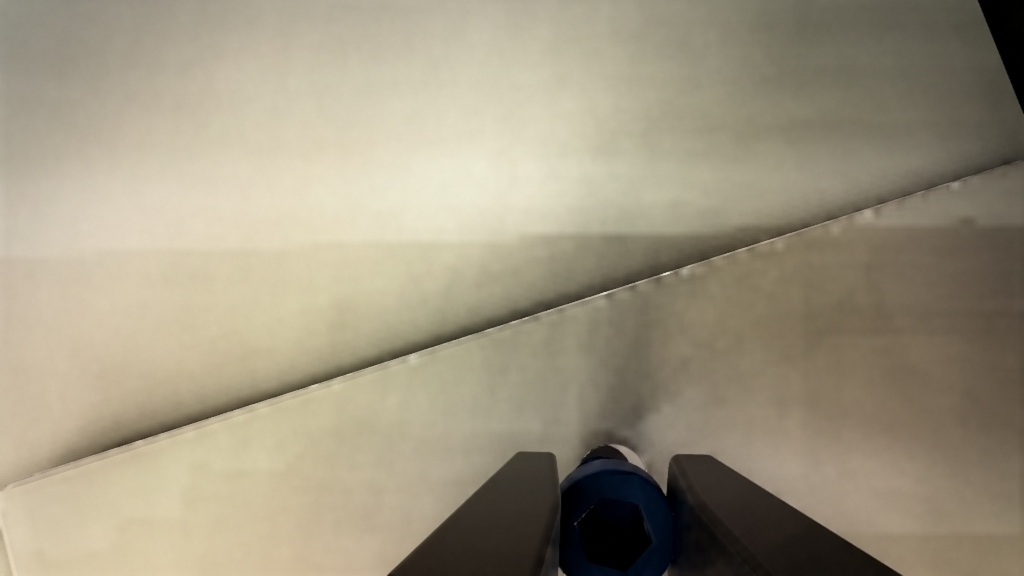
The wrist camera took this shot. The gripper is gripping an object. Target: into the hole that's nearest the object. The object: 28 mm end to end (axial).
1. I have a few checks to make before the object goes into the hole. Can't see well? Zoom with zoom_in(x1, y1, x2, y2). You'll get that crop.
zoom_in(500, 396, 680, 576)
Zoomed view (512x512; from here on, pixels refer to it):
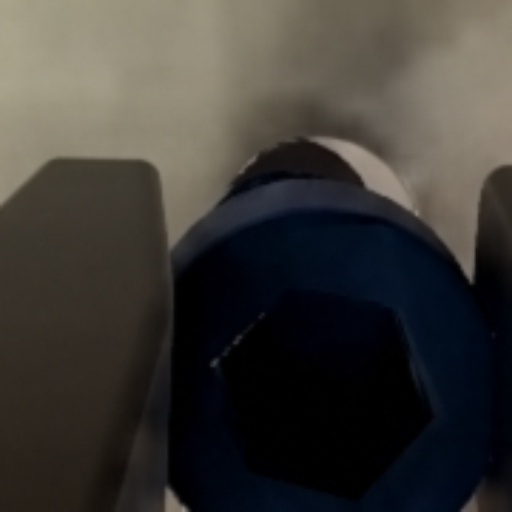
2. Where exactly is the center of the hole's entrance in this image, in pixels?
(318, 240)
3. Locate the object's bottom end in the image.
(286, 262)
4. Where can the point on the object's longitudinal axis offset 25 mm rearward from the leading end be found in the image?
(317, 373)
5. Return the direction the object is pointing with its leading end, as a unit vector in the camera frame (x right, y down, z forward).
[0.04, 0.03, 1.00]
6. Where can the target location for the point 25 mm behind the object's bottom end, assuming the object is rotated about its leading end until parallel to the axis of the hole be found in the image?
(358, 294)
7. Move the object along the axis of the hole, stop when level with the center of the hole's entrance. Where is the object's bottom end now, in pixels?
(283, 260)
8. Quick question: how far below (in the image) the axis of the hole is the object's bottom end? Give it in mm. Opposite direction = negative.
+1
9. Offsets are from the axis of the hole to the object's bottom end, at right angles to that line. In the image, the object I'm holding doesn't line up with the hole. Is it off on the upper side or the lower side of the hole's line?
lower
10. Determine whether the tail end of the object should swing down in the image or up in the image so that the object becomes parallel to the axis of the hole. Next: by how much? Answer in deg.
up, 6°
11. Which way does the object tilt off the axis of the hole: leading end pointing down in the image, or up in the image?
up
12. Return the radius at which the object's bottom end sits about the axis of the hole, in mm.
2 mm
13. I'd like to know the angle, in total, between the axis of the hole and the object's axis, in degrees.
7°
